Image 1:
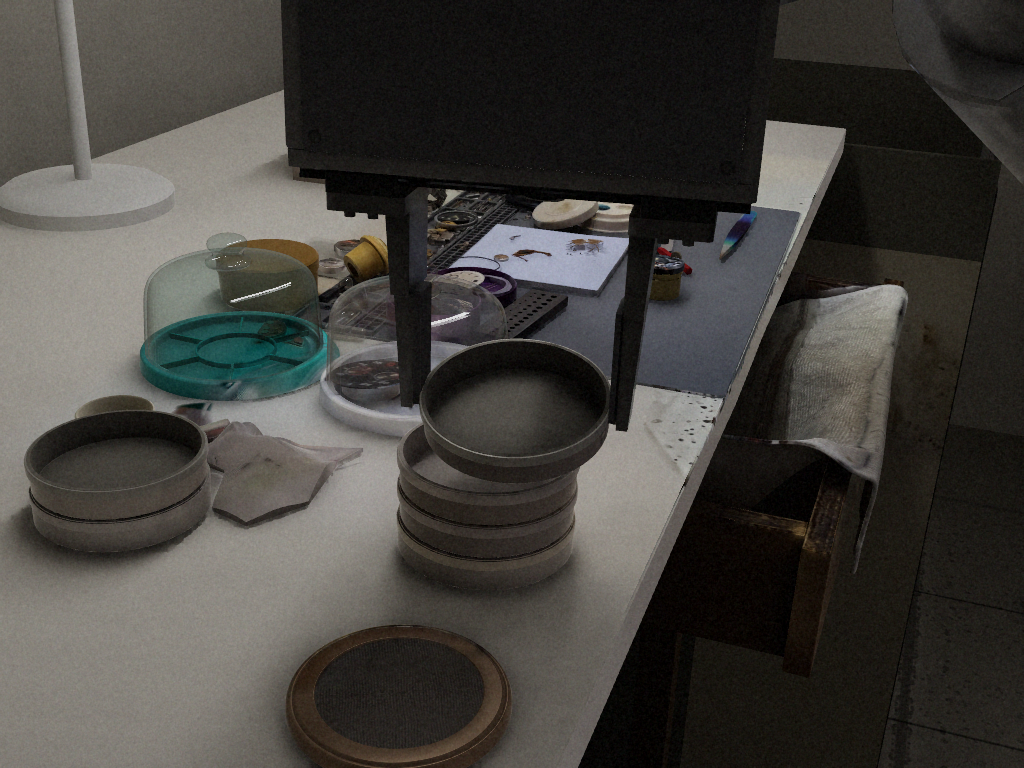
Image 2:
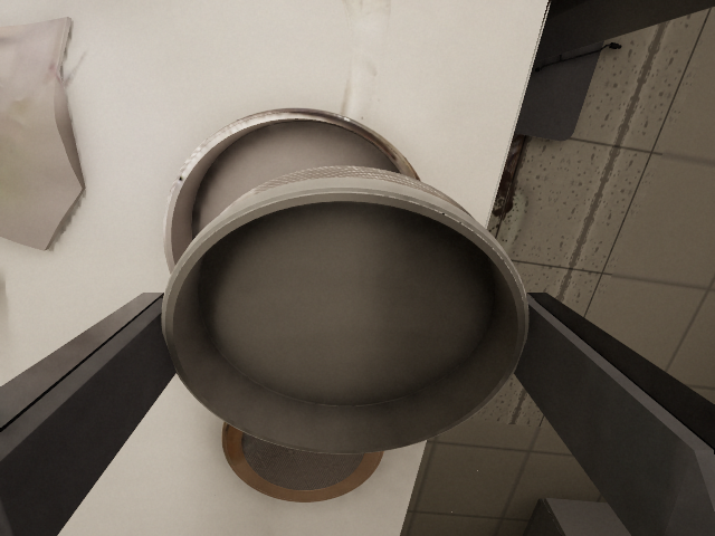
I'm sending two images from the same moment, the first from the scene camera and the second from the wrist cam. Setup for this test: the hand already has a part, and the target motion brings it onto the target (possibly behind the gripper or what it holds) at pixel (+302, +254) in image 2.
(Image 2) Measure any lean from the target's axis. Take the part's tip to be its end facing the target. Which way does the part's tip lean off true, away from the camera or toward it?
Toward

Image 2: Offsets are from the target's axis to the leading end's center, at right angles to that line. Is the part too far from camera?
Yes

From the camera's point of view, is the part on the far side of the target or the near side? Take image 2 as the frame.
The far side

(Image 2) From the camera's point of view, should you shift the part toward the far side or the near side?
The near side

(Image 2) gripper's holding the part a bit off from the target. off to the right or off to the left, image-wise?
to the right

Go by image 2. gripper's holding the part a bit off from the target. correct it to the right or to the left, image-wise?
to the left

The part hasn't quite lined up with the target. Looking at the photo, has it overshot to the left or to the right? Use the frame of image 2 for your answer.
It has overshot to the right.
